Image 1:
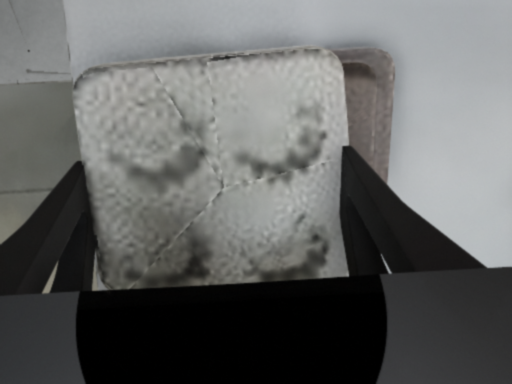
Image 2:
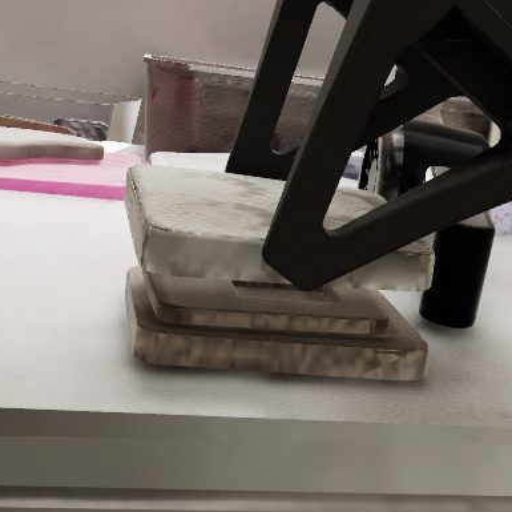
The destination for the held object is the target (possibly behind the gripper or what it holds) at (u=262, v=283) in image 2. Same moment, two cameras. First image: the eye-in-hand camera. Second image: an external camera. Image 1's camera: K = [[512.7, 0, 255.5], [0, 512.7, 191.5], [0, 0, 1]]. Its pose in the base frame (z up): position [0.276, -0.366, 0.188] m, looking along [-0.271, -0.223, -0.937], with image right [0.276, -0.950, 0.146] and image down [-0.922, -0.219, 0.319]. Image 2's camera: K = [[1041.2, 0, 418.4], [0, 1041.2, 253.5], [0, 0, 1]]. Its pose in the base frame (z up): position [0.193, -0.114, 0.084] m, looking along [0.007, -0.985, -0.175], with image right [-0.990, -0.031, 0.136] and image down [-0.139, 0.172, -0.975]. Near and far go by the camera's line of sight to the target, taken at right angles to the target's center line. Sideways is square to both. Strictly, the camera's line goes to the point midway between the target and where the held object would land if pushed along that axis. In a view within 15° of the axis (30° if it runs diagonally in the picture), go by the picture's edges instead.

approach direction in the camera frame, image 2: [-0.14, 0.98, 0.17]
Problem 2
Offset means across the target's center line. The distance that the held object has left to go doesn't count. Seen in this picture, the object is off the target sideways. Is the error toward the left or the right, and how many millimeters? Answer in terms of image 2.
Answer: Toward the right, 3 mm
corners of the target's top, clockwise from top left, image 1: (191, 69), (381, 63), (370, 242), (201, 255)
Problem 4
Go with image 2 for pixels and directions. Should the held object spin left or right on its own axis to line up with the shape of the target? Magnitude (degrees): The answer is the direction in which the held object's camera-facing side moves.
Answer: 4° left
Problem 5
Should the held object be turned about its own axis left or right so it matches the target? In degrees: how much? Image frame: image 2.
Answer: 4° left
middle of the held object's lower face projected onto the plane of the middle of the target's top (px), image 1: (214, 164)
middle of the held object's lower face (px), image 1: (219, 180)
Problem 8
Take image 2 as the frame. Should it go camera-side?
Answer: No.
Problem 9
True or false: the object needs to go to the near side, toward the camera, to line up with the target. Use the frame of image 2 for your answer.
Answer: False
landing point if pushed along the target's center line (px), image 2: (270, 305)
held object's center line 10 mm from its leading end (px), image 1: (219, 190)
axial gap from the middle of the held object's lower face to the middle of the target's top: 18 mm
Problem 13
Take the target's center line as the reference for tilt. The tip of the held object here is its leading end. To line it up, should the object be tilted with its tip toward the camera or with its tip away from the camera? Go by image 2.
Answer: Tilt it 4° with its tip toward the camera.
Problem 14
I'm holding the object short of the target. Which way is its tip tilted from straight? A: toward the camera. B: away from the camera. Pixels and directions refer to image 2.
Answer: B
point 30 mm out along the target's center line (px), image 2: (273, 184)
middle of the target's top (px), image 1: (288, 162)
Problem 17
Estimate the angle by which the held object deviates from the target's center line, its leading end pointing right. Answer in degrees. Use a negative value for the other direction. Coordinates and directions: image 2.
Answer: 0
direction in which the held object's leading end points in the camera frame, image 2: [-0.15, 0.96, 0.25]
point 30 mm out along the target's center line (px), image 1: (308, 189)
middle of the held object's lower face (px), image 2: (277, 240)
